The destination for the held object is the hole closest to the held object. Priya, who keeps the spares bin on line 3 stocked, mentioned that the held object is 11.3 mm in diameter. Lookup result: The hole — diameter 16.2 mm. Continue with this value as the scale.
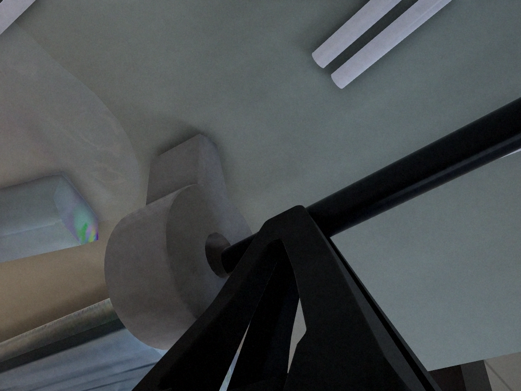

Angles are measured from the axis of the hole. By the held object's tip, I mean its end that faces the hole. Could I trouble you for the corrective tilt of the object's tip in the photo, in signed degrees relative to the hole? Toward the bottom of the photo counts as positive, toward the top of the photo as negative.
-6°
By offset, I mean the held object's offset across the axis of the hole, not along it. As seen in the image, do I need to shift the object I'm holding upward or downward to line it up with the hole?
upward
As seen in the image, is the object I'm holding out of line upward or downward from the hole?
downward
